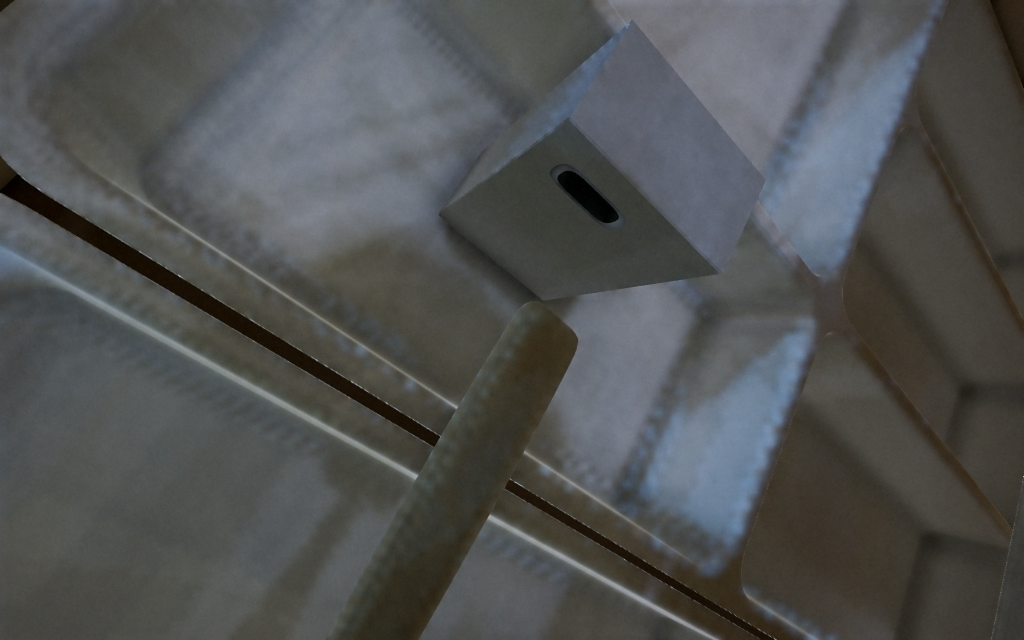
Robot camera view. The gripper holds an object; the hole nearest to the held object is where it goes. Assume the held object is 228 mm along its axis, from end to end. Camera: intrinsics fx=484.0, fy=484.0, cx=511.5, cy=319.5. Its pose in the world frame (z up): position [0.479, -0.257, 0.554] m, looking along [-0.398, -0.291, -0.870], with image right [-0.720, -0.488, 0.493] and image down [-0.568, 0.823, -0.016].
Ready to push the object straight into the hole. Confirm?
No. Swing the object's back end 5° farther from the camera, pivoting on its leading end. Move the object 7 mm left and 7 mm farther from the camera. Then guide it straight in.
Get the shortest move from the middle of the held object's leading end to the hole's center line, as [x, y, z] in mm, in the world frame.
[2.9, 0.0, -8.8]
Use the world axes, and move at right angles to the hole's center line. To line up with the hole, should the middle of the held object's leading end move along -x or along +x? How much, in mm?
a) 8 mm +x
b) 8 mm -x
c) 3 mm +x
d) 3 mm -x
c
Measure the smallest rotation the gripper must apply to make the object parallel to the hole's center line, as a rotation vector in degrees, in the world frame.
[-5, 0, 3]
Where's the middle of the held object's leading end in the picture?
(555, 317)
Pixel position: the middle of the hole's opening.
(588, 198)
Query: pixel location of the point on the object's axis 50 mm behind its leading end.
(412, 567)
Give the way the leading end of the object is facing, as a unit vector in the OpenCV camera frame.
[0.48, -0.79, 0.38]
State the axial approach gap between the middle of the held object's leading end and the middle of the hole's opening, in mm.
31 mm
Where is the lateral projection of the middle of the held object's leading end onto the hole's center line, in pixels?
(522, 310)
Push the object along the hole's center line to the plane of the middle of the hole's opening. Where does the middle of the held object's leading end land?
(622, 197)
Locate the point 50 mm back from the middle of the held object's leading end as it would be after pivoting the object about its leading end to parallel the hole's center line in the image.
(416, 564)
